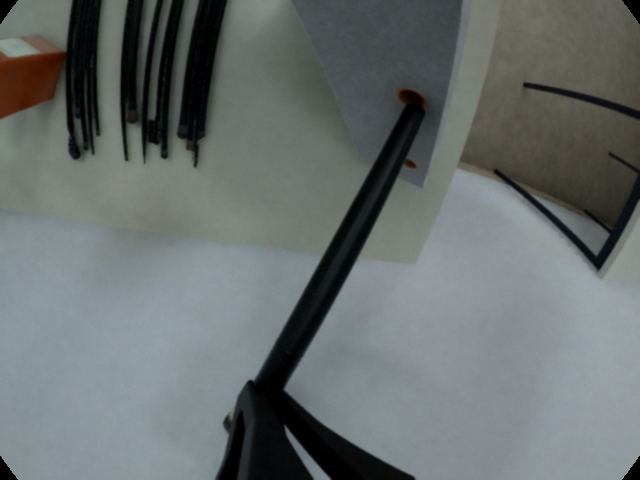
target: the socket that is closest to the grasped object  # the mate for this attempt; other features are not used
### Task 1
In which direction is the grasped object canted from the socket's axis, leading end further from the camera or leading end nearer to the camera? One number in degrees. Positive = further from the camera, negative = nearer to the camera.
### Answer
0
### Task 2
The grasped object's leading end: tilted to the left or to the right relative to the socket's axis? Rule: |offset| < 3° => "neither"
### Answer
neither
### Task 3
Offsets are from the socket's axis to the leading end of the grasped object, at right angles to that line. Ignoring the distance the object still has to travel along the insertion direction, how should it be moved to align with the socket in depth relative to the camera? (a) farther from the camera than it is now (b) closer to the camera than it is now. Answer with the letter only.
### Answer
b
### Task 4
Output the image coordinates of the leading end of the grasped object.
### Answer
(416, 108)
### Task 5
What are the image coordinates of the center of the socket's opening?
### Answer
(411, 99)
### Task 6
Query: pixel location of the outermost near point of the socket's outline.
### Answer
(414, 91)
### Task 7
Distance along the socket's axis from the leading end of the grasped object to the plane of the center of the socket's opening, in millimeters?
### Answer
1.0 mm
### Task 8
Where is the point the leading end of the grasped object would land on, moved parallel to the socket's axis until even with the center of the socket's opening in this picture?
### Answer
(417, 106)
